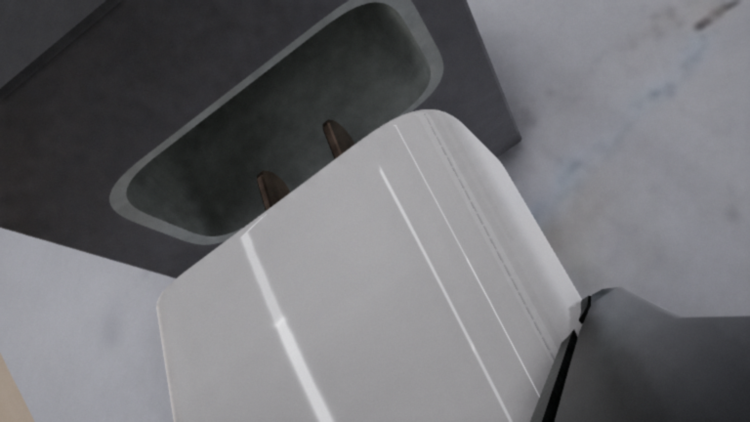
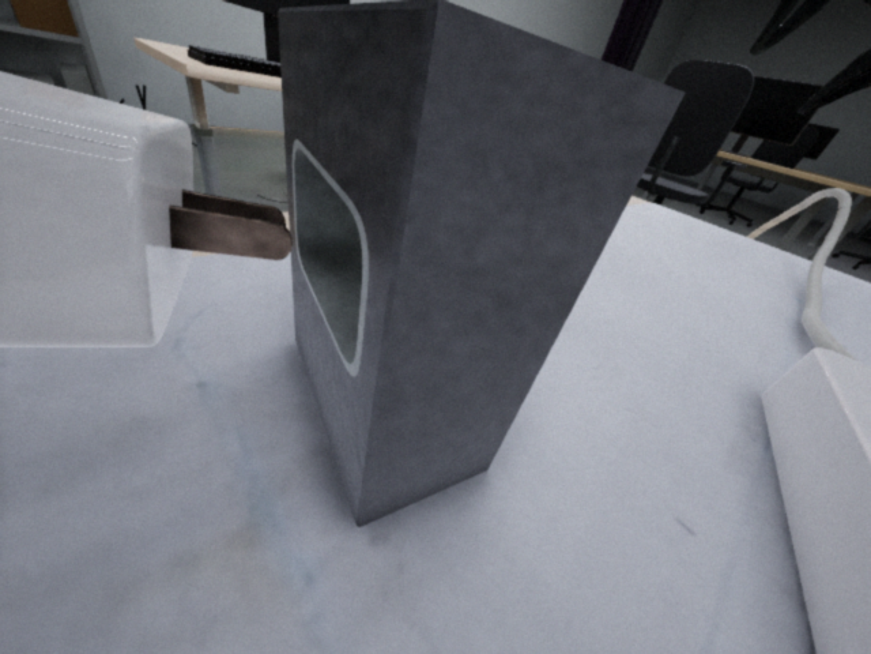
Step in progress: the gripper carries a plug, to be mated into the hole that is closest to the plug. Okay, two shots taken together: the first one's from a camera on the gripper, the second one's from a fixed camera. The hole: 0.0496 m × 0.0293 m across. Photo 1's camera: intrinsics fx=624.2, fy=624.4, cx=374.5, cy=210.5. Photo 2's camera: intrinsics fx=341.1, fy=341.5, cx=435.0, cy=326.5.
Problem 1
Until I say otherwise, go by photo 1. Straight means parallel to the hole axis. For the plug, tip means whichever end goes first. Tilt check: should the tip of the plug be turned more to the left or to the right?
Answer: left
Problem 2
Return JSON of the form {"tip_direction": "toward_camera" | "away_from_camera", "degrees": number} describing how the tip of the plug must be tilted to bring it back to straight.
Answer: {"tip_direction": "toward_camera", "degrees": 7}
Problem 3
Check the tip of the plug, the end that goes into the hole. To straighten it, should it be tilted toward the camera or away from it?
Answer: Toward the camera
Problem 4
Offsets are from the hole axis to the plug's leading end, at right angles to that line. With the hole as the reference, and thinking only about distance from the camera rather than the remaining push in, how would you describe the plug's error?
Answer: Closer to the camera than the target
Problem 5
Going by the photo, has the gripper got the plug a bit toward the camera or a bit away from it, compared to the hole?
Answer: A bit toward the camera, 3.9 mm.
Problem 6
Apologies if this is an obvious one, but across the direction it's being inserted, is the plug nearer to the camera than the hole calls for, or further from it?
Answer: nearer
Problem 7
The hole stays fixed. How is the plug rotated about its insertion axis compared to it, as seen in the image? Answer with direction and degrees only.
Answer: counterclockwise 8 degrees
